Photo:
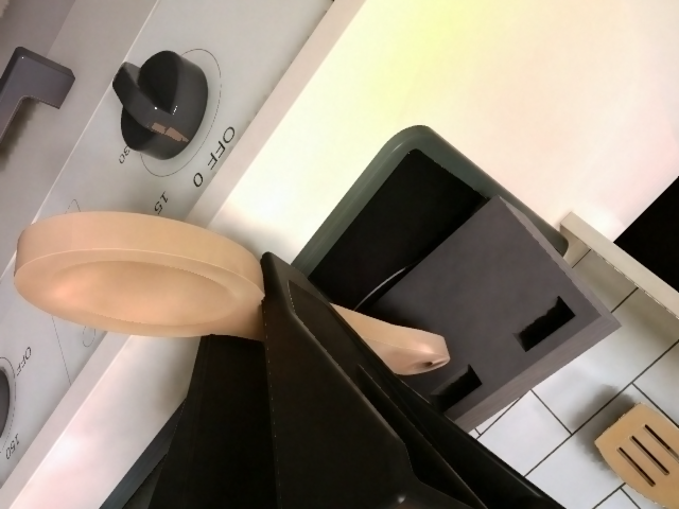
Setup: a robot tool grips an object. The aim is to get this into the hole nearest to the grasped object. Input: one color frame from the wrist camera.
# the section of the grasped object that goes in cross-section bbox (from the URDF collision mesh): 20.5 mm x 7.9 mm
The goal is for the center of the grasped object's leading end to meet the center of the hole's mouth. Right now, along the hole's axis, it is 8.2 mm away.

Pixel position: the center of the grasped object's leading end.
(432, 359)
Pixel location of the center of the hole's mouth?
(454, 389)
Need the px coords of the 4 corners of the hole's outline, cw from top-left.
(428, 394), (469, 363), (482, 384), (439, 415)
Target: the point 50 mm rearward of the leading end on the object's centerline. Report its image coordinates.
(358, 337)
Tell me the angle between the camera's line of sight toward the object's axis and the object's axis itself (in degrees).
28°
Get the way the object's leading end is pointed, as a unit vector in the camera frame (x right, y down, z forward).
[0.60, 0.28, 0.75]
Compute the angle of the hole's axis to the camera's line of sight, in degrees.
26°
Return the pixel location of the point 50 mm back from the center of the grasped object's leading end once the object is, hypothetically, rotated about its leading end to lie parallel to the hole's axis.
(355, 350)
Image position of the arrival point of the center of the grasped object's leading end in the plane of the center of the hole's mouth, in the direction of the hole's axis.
(442, 360)
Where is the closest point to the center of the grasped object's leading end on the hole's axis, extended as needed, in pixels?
(444, 389)
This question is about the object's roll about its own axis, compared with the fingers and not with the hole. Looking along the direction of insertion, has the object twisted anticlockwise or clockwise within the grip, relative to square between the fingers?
clockwise
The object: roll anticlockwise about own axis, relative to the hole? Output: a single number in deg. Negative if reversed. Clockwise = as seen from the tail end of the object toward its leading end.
-15
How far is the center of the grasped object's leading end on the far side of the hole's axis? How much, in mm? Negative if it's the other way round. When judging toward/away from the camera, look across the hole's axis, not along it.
+5
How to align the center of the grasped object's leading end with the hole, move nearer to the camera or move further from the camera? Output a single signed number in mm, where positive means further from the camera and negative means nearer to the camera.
-5
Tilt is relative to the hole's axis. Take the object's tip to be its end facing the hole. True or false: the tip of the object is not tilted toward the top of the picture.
True
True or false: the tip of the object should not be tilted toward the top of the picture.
False
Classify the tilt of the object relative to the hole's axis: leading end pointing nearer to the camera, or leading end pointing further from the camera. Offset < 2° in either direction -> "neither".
neither
